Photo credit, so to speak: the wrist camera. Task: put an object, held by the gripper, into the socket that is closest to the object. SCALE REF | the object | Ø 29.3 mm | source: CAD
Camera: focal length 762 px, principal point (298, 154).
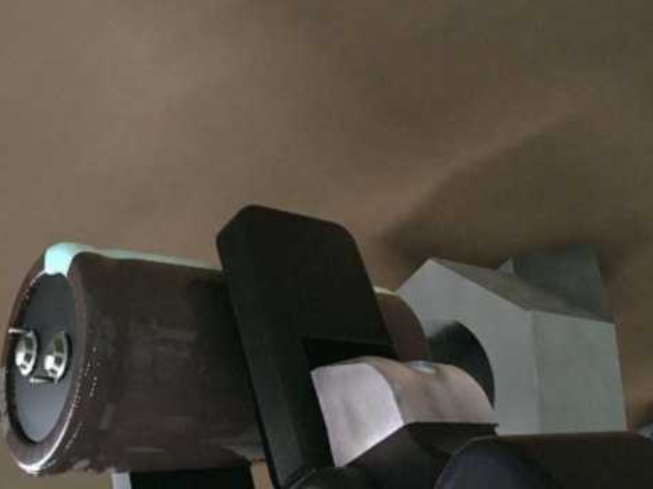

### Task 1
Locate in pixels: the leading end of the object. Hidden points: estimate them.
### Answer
(371, 370)

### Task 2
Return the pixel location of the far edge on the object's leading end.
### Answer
(316, 367)

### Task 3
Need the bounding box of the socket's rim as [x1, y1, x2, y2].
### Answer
[384, 316, 494, 466]

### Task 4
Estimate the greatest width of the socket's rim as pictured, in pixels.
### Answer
150 px

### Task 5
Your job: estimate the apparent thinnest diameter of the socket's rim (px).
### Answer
110 px

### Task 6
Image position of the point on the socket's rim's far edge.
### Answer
(384, 385)

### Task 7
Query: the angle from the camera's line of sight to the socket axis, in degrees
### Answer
41°

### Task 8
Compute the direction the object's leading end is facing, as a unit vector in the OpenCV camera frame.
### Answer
[0.76, 0.21, 0.61]

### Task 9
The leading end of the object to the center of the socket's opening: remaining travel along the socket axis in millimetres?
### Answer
32.4 mm

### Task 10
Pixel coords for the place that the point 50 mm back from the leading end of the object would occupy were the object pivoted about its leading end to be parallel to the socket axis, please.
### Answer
(111, 351)

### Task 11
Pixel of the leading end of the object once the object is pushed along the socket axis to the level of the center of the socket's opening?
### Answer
(485, 379)

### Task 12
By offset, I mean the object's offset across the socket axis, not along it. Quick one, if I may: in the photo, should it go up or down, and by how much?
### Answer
Down, 2.7 mm

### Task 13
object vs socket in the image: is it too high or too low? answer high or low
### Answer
high

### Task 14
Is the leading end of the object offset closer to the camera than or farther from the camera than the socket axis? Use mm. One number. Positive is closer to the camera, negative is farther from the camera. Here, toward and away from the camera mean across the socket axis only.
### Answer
13.2

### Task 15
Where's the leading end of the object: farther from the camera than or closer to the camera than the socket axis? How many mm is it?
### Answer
Closer, 13.2 mm

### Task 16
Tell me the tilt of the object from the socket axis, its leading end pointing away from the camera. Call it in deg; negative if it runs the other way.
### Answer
1
